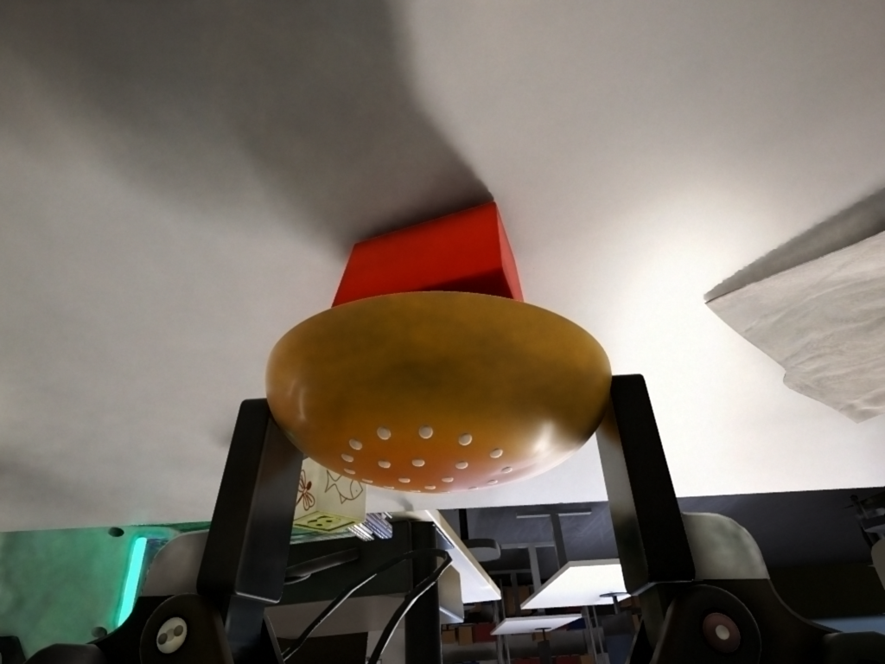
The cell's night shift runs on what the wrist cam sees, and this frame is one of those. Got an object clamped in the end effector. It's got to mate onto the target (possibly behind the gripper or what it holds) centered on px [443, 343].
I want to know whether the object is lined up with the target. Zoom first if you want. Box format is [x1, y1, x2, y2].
[150, 90, 620, 560]
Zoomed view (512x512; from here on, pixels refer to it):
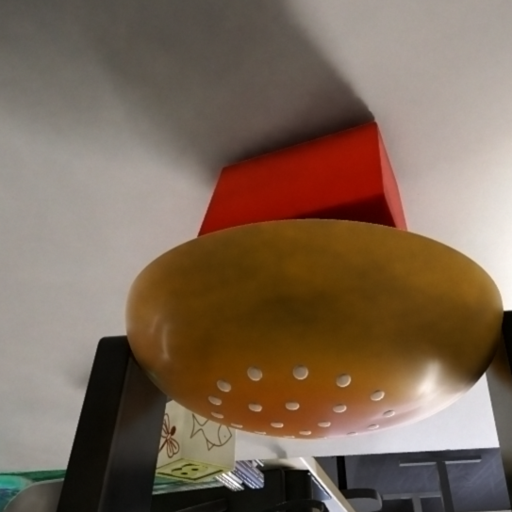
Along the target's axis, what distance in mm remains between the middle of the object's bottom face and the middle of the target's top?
13 mm
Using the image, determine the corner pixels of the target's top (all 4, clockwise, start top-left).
[190, 245], [385, 193], [425, 301], [272, 334]
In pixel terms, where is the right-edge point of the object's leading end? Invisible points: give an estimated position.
[496, 325]
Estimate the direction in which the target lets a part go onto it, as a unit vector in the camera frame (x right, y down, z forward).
[-0.05, -0.82, 0.58]
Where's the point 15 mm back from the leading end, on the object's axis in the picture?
[314, 398]
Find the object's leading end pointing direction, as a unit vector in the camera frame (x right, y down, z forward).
[0.00, -0.84, 0.54]
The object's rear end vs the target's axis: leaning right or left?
Left
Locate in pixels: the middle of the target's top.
[319, 276]
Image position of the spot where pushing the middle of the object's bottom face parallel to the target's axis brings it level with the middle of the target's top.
[311, 275]
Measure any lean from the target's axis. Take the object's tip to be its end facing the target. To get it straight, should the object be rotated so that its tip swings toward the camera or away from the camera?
Away from the camera
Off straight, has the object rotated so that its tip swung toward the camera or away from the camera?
Toward the camera
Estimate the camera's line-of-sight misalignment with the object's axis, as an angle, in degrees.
64.2°
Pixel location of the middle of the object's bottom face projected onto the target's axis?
[322, 328]
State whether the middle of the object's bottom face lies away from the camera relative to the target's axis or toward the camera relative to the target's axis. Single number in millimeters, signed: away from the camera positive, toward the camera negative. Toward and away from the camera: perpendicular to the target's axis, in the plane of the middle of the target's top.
-1
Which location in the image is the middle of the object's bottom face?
[314, 327]
